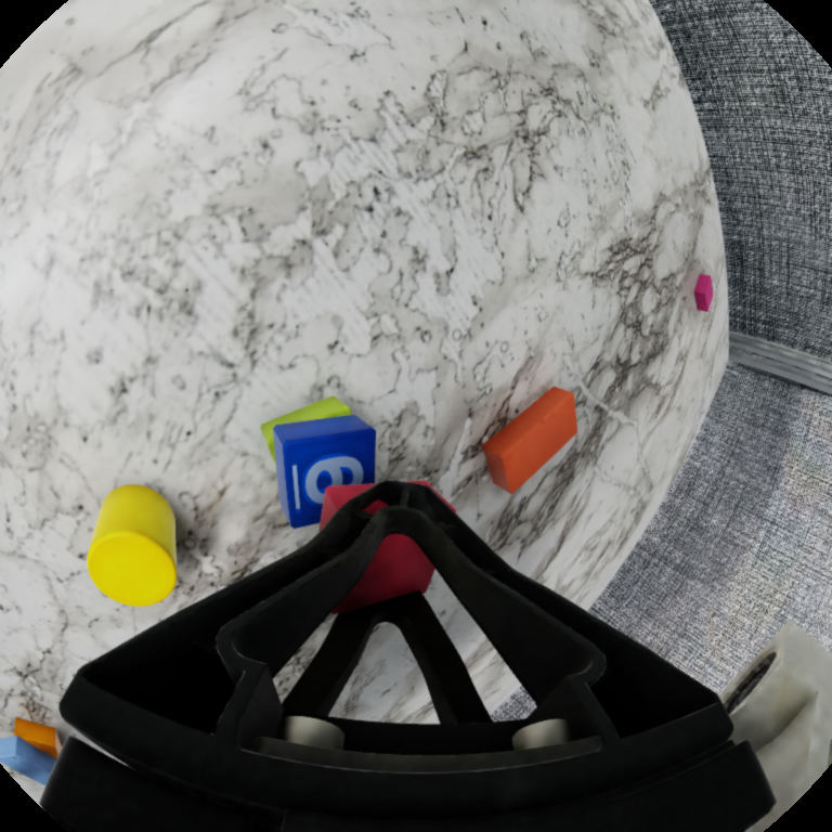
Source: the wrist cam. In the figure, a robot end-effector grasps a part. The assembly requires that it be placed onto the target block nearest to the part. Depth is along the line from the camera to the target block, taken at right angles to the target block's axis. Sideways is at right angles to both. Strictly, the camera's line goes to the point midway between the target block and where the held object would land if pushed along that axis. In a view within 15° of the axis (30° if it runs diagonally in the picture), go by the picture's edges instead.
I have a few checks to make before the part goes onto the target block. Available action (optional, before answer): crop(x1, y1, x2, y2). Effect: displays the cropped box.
crop(250, 430, 470, 650)
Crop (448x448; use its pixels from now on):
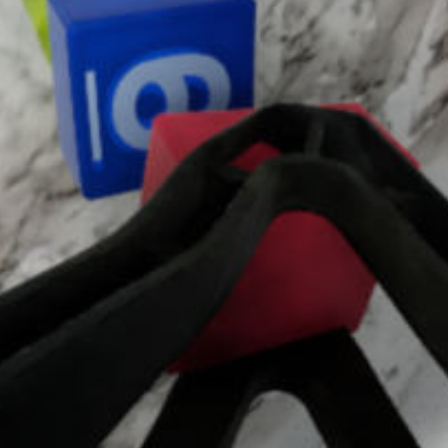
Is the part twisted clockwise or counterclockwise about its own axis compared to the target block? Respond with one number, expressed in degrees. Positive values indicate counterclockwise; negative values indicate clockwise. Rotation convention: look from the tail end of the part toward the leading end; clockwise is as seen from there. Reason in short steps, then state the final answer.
Across its leading end, its midline runs from (136, 211) to (332, 188)
Matched to the target block, that would run from (135, 225) to (334, 175)
So it's rolled about 9° clockwise
Answer: -9
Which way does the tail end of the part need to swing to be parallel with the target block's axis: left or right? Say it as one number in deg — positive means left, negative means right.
-4
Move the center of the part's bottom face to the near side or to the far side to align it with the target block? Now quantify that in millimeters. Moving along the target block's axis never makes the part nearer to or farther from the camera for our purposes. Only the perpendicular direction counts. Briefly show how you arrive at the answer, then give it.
Leading end at (240, 200), target block at (169, 102)
Gap along the axis ≈ 20.2 mm
Pushed straight on, it lands at (183, 130)
Its miss has a component of 30.2 px to the far side
Scale that way ≈ 5.34 px/mm
Offset = 30.2 / 5.34 = 5.7 mm
Answer: Near side, 5.7 mm
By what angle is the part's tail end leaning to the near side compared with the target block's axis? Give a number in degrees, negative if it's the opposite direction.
-4
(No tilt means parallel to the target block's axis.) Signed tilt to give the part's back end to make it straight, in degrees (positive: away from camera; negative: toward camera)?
-4°
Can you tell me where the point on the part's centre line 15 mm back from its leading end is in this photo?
(291, 275)
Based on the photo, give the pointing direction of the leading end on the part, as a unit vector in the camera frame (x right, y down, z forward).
[-0.50, -0.39, 0.77]
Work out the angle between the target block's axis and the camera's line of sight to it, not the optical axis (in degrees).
35 deg
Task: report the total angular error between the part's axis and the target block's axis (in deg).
5 deg
